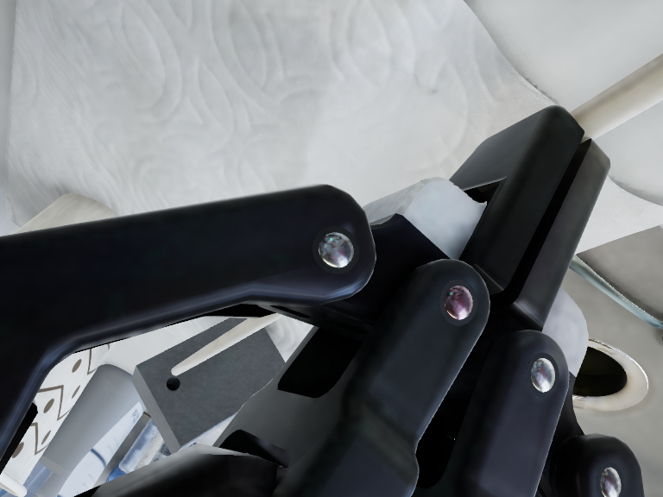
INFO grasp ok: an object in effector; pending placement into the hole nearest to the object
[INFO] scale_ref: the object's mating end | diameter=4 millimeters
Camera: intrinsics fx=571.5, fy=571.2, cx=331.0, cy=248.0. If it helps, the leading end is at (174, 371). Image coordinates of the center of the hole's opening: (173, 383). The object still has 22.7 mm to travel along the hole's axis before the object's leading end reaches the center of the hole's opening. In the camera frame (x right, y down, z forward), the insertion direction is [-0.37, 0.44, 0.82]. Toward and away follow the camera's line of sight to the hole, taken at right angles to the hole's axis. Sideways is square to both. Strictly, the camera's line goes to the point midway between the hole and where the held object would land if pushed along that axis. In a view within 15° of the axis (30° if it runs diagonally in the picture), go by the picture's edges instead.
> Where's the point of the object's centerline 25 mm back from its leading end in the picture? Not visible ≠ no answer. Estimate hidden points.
(201, 355)

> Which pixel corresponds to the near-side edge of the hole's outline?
(169, 389)

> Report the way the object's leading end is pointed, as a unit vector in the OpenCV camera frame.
[-0.58, 0.39, 0.71]

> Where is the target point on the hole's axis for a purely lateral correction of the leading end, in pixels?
(181, 370)

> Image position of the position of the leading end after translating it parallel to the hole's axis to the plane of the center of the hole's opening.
(167, 385)

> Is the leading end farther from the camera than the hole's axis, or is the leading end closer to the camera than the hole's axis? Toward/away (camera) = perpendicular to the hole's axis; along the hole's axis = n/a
Closer

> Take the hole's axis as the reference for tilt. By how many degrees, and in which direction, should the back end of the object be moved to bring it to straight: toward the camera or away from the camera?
6°, toward the camera

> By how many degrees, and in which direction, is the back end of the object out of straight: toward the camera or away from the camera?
6°, away from the camera

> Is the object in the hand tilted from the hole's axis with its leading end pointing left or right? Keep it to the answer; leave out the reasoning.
Left

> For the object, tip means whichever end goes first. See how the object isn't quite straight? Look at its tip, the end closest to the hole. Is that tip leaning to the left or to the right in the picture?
Left

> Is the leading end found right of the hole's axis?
No
